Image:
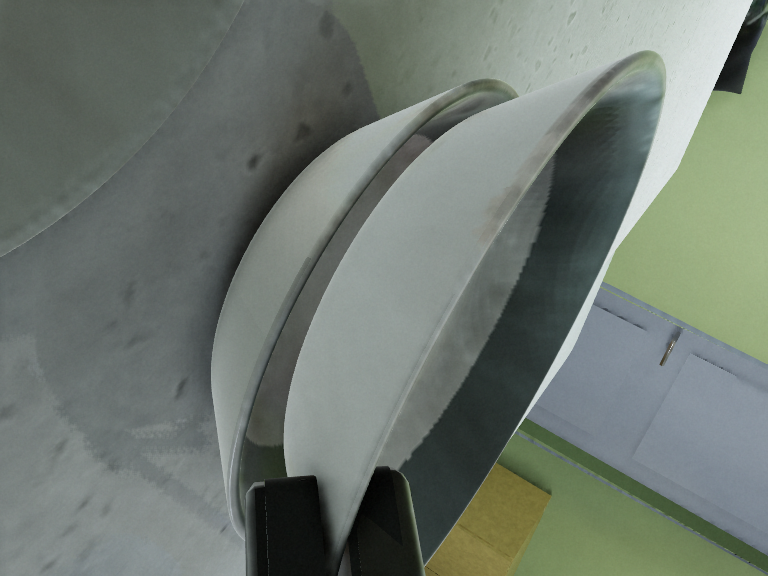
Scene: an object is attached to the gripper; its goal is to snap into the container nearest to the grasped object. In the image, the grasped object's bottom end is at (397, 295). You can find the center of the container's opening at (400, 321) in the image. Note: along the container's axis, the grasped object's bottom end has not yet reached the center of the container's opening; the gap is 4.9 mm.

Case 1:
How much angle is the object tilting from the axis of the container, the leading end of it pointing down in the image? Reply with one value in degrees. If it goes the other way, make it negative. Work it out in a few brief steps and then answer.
Leading end at (397, 295)
20 mm back along its center line: (514, 359)
If it were straight, that would be at (514, 359)
The difference has a component of 0.4 px down in the image
At about 7.04 px/mm, that's 0.4 / 7.04 = 0.1 mm
Its back end leans asin(0.1 / 20) = 0° that way
So: 0
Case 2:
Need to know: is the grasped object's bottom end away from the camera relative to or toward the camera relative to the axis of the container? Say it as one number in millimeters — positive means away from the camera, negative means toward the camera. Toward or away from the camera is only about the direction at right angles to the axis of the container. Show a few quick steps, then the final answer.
Leading end at (397, 295), container at (400, 321)
Gap along the axis ≈ 4.9 mm
Pushed straight in, it lands at (370, 281)
Its miss has a component of 45.3 px toward the camera
Scale that way ≈ 1.99 px/mm
Offset = 45.3 / 1.99 = 22.8 mm
So: -22.8
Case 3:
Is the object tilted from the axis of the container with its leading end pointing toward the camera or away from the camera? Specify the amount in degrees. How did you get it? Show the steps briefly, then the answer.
Leading end at (397, 295)
20 mm back along its center line: (514, 359)
If it were straight, that would be at (514, 359)
The difference has a component of 0.2 px away from the camera
At about 1.17 px/mm, that's 0.2 / 1.17 = 0.2 mm
Its back end leans asin(0.2 / 20) = 1° that way, so its leading end points toward the camera
So: Toward, 1°
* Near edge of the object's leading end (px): (331, 255)
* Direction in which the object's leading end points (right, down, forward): [-0.83, -0.45, 0.34]
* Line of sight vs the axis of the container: 72°
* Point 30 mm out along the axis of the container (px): (550, 404)
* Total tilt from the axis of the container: 0°
